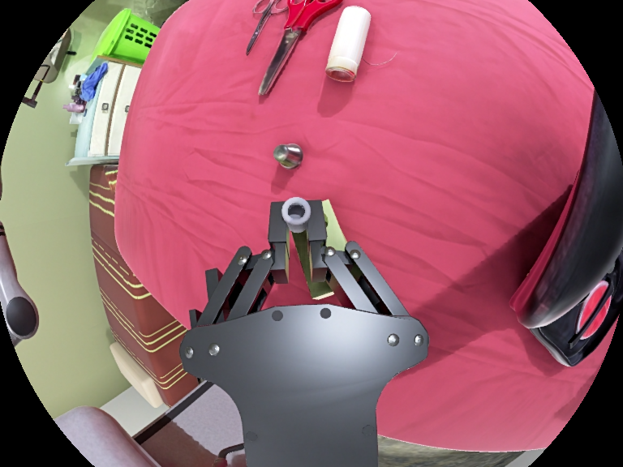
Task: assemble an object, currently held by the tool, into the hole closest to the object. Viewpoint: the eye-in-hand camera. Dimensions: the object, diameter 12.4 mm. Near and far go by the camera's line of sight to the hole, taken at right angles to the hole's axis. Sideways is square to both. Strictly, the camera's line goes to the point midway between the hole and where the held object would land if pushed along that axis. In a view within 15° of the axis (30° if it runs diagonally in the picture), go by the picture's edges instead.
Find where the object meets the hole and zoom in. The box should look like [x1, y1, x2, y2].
[240, 150, 340, 250]
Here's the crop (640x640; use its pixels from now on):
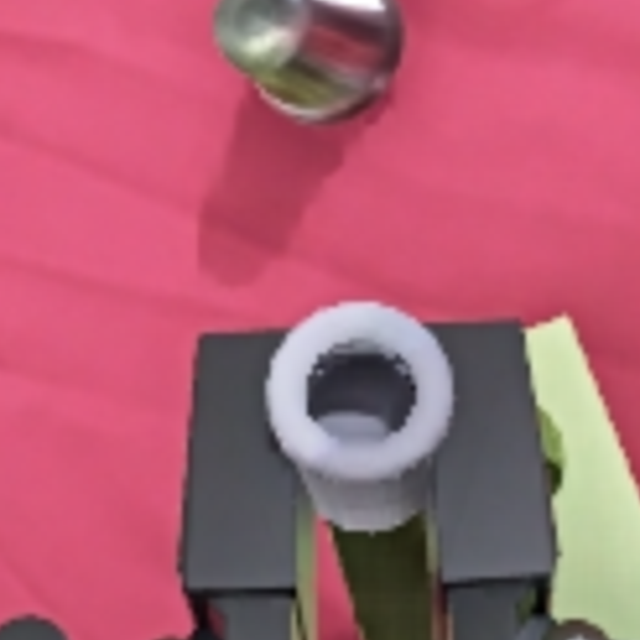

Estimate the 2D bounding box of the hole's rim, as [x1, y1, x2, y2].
[409, 389, 564, 536]

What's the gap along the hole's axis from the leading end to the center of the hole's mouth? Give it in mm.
5 mm

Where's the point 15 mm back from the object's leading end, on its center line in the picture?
[362, 420]

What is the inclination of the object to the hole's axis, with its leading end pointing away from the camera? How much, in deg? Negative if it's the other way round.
+15

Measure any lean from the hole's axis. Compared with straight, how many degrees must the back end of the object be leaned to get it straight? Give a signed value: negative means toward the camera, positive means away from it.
+15°

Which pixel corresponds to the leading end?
[367, 459]

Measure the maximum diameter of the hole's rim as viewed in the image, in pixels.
159 px

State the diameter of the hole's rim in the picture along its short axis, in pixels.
144 px

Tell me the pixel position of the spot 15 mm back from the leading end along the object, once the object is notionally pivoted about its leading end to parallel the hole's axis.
[321, 384]

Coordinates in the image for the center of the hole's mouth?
[486, 461]

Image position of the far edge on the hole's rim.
[453, 397]

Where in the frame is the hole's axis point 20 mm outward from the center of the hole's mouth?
[446, 360]

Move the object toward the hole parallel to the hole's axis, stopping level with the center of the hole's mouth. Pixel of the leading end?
[379, 479]
